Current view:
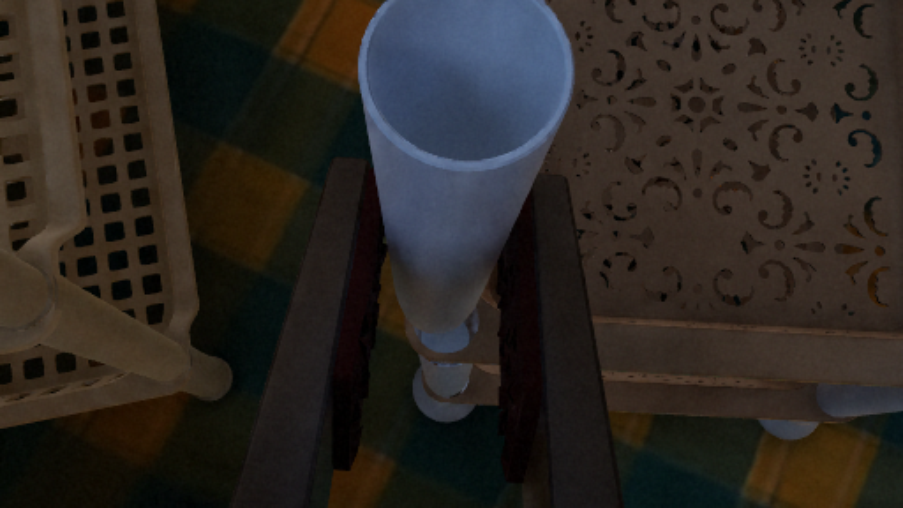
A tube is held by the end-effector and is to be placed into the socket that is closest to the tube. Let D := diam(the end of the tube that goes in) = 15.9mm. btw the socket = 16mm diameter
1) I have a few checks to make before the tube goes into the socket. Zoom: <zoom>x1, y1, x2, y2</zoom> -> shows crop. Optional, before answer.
<zoom>340, 190, 540, 390</zoom>
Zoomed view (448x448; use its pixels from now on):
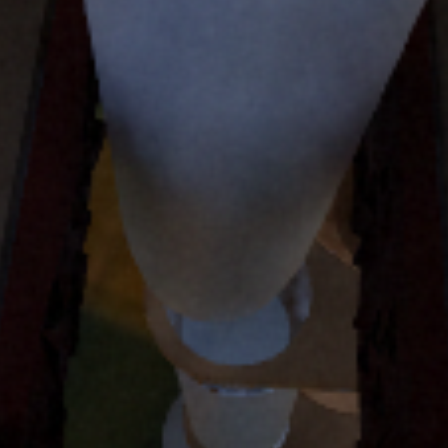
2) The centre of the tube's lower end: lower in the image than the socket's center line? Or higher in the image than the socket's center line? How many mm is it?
Lower, 0.5 mm
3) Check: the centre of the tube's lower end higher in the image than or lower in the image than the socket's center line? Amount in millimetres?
Lower, 0.5 mm
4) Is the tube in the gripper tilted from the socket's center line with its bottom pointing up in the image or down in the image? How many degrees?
Up, 1.4 degrees
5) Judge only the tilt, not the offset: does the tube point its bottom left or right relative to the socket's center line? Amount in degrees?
Left, 1.0 degrees
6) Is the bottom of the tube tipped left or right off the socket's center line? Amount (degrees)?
Left, 1.0 degrees
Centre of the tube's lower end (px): (215, 244)
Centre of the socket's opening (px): (237, 291)
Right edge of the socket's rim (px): (312, 292)
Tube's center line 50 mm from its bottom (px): (230, 131)
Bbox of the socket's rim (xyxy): [164, 218, 312, 365]
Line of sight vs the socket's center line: 9.3 degrees
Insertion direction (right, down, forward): [-0.02, 0.23, 0.97]
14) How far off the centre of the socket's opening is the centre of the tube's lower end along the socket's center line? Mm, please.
Hard to tell from nearly end-on: roughly 28 to 51 mm. A side view would help.
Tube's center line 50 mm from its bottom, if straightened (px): (218, 114)
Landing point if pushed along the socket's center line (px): (214, 296)
